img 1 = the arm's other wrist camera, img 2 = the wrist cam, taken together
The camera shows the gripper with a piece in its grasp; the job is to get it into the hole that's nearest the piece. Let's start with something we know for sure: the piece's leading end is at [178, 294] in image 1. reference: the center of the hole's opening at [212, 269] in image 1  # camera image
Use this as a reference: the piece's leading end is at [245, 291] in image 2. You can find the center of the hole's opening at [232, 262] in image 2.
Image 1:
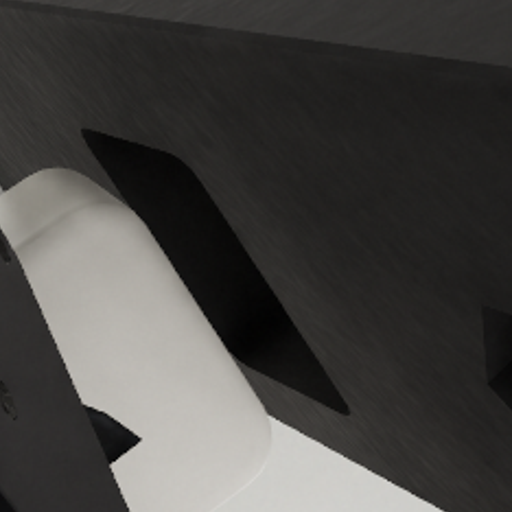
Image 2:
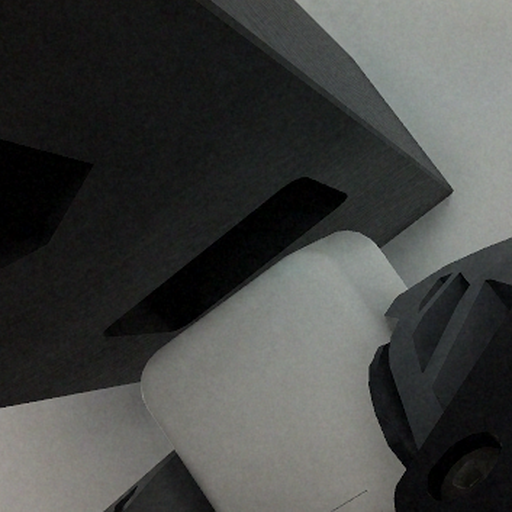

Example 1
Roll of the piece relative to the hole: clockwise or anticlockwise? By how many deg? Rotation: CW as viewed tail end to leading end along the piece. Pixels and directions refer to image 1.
6 degrees anticlockwise
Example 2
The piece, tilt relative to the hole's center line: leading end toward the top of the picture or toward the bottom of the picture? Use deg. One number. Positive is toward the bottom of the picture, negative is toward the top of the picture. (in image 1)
7
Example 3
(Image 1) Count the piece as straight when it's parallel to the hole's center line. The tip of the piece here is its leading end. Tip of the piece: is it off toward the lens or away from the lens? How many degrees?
Toward the lens, 8°
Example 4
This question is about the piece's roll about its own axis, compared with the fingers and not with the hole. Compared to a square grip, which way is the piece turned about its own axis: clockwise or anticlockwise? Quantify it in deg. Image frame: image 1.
7 degrees anticlockwise
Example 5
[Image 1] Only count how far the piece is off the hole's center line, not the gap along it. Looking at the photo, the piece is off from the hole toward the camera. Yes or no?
Yes
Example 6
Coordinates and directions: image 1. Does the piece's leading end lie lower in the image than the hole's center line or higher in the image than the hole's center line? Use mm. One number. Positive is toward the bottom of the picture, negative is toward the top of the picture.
-0.6
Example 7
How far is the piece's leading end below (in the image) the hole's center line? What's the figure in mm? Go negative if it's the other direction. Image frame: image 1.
-0.6
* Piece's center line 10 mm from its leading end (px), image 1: [109, 343]
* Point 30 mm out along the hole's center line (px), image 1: [24, 441]
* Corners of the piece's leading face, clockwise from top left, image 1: [76, 159], [132, 198], [289, 440], [216, 373]
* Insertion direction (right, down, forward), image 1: [0.73, -0.63, 0.27]
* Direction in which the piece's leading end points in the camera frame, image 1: [0.81, -0.57, 0.12]
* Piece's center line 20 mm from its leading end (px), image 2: [316, 395]
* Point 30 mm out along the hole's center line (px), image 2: [336, 420]
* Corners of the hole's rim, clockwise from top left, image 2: [93, 338], [299, 173], [352, 196], [179, 331]
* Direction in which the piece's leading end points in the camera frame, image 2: [-0.57, -0.81, 0.09]
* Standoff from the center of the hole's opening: 5.2 mm
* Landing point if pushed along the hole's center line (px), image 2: [227, 265]
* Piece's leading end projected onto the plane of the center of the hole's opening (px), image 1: [210, 265]
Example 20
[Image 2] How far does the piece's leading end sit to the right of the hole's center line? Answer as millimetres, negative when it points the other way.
-0.9
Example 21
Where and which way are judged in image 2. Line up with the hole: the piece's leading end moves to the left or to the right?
Right
